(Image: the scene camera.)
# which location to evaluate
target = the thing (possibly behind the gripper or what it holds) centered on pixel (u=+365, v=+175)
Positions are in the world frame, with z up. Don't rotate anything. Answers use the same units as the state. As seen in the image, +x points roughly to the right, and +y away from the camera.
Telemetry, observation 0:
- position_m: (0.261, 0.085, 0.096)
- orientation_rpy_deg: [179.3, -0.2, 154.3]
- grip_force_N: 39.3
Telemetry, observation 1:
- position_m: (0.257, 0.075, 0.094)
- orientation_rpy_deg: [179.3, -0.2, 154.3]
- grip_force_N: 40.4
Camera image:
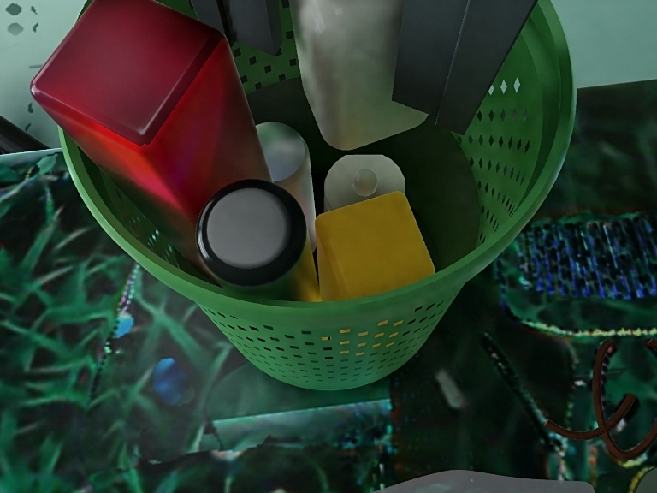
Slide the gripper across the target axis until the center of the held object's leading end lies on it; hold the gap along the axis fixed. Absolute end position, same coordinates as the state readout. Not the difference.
(0.258, 0.076, 0.094)

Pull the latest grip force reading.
40.4 N

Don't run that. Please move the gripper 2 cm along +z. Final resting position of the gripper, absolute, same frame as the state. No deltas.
(0.257, 0.075, 0.114)
